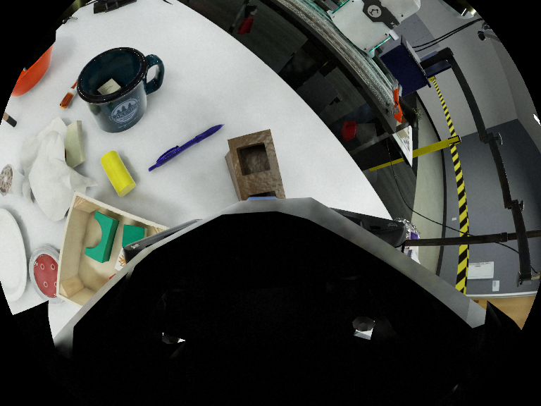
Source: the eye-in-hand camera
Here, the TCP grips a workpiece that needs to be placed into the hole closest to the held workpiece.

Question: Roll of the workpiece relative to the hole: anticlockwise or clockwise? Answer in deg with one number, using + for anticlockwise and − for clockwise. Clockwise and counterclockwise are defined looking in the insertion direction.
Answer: -10
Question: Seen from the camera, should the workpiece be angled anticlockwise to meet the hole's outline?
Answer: Yes
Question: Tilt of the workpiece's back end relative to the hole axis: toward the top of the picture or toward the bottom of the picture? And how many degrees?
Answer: Can't tell exactly from this view: probably between 24° up and 16° down. A closer look or another angle would help.
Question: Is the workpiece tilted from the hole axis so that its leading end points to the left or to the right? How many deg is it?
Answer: Can't tell exactly from this view: somewhere between 19° left and 21° right. I'd look again from closer, or from another side.
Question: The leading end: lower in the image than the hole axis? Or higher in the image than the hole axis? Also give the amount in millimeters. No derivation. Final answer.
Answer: 1.6 mm higher
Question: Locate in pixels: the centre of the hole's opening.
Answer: (264, 206)
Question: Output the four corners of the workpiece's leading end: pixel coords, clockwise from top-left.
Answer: (248, 197), (276, 195), (277, 223), (249, 225)
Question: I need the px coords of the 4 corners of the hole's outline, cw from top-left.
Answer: (247, 195), (275, 189), (281, 217), (254, 223)
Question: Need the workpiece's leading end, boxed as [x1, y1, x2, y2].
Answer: [248, 195, 277, 225]
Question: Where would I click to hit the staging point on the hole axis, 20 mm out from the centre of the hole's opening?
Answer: (262, 210)
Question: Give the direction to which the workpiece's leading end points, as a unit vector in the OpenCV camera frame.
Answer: [-0.03, -0.10, 0.99]
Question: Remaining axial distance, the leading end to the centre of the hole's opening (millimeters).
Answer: Unclear when looking along the axis: probably 5 to 29 mm. A look from the side would help.
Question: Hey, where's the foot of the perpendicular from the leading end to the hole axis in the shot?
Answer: (262, 212)
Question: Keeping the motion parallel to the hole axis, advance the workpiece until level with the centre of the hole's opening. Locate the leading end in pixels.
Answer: (264, 205)
